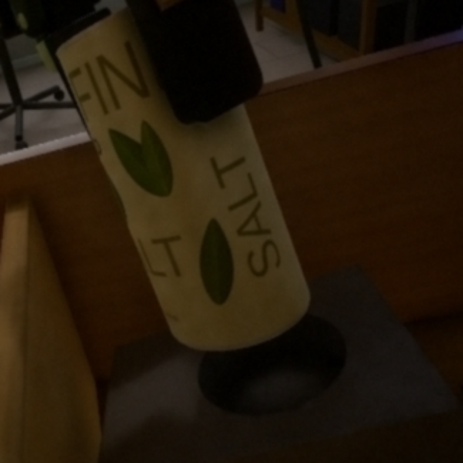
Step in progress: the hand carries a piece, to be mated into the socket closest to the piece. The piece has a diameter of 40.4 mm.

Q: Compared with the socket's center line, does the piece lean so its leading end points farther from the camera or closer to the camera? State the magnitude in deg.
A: Closer, 6°

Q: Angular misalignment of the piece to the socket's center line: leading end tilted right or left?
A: Left

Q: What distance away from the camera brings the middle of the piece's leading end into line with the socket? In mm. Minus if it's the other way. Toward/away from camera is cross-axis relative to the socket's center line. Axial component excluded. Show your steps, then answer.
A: Leading end at [238, 315], socket at [266, 359]
Gap along the axis ≈ 20.2 mm
Pushed straight in, it lands at [265, 365]
Its miss has a component of 5.8 px closer to the camera
Scale that way ≈ 2.16 px/mm
Offset = 5.8 / 2.16 = 2.7 mm
Answer: 2.7

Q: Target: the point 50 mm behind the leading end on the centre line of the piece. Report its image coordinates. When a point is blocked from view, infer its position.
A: [179, 162]

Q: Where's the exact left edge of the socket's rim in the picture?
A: [198, 386]

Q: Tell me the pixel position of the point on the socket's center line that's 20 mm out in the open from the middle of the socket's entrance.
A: [239, 310]

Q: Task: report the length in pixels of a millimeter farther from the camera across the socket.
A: 2.1

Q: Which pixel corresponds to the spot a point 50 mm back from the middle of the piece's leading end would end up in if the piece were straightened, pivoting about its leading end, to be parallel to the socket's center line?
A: [162, 174]
